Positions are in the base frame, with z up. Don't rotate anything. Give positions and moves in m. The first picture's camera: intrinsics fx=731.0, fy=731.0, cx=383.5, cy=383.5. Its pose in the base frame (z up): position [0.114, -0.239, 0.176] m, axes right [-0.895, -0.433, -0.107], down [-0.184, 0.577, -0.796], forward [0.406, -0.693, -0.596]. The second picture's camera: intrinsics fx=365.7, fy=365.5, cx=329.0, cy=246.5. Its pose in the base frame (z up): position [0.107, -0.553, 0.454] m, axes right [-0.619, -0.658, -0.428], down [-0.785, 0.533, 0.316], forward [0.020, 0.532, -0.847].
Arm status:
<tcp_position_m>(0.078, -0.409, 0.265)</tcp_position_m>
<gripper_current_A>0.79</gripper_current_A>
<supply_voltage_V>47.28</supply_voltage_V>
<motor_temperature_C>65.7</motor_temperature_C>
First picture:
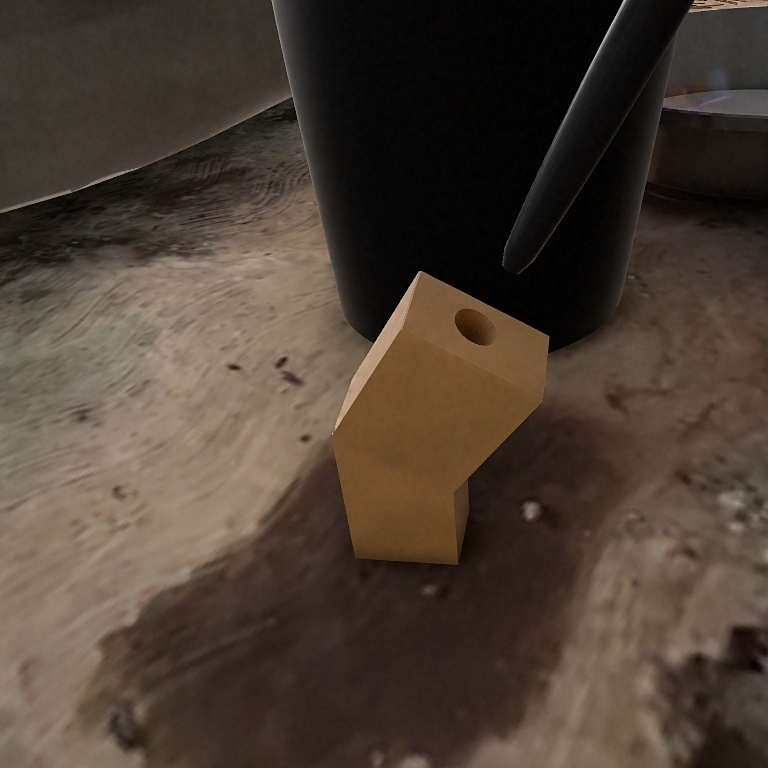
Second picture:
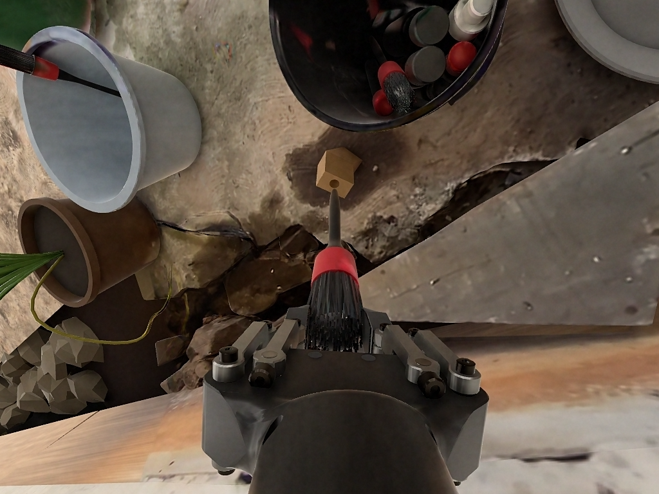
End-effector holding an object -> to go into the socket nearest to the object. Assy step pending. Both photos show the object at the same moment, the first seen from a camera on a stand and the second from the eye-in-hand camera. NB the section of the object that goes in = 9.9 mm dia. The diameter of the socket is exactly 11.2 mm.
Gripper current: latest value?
0.79 A
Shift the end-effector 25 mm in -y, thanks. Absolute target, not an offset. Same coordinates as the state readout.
(0.078, -0.434, 0.265)
